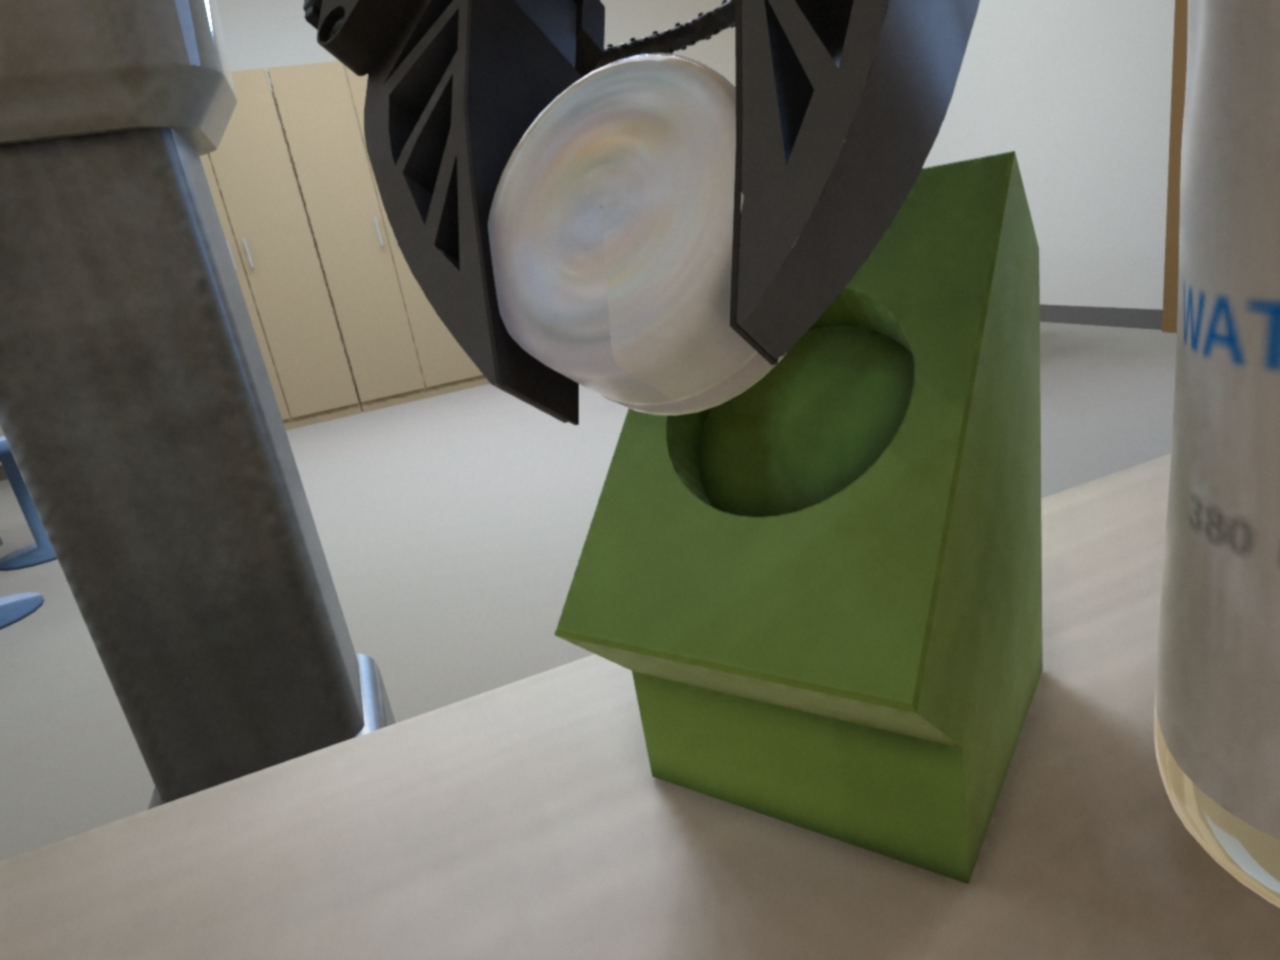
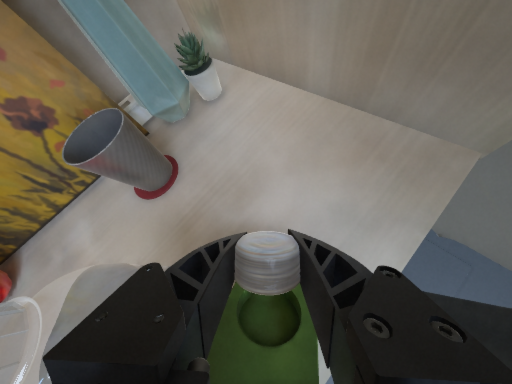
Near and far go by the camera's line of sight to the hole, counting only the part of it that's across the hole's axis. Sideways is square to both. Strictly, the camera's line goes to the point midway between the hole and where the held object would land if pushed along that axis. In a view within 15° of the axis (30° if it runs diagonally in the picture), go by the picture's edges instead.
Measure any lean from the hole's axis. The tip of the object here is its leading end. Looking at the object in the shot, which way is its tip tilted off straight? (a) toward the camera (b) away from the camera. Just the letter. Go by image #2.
a

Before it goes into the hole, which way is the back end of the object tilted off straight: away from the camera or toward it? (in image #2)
The back end is tilted 17° away from the camera.
